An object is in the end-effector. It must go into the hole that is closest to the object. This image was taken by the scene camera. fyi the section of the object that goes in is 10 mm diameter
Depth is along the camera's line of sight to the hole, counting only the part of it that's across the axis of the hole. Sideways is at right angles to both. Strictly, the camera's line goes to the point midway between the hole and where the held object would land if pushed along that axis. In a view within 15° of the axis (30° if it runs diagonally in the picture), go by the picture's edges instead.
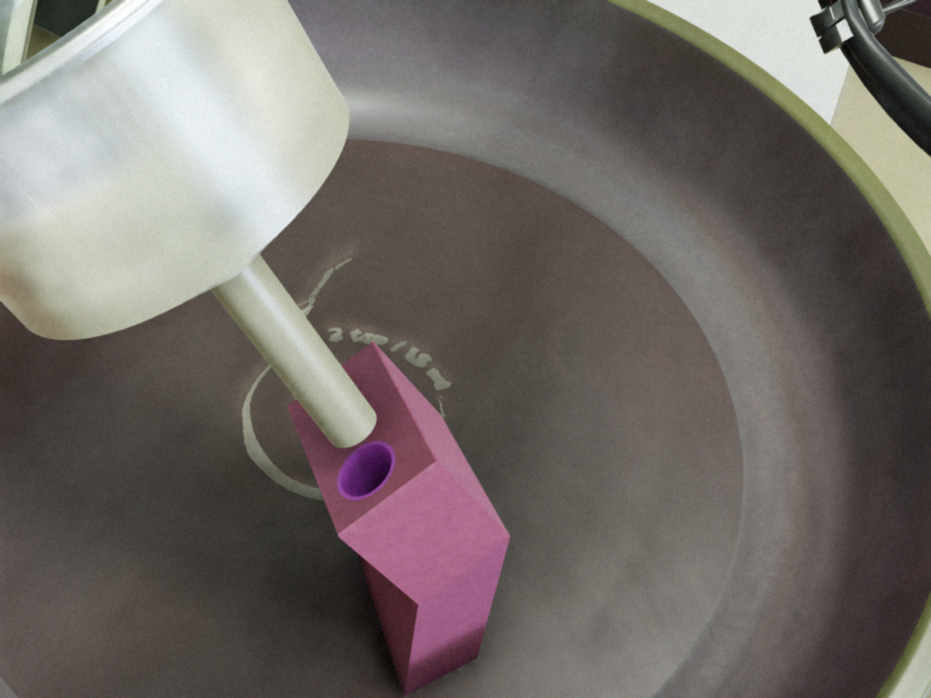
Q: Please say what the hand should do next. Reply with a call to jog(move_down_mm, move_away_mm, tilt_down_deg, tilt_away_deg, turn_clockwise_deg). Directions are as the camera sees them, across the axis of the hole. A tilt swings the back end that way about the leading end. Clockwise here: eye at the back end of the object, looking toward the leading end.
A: jog(4.2, 1.1, 7, -1, 0)

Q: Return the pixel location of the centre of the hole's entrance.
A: (365, 470)

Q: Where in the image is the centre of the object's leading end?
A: (353, 427)

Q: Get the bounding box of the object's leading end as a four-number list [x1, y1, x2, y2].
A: [329, 406, 376, 448]

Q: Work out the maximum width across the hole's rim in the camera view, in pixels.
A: 61 px

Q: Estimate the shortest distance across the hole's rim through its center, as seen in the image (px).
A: 40 px

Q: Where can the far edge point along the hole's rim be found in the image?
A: (351, 456)

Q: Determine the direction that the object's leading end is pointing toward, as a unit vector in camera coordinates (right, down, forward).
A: [0.42, 0.68, 0.61]

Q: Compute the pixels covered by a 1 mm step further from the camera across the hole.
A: 3.4

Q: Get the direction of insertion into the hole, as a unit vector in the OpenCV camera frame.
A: [0.49, 0.59, 0.64]

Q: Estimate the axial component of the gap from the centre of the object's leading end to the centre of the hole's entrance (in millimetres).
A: 10.7 mm

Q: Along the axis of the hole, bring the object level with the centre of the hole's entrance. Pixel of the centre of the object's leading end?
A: (383, 457)

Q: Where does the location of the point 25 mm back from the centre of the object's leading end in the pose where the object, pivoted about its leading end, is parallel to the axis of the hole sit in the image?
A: (272, 348)
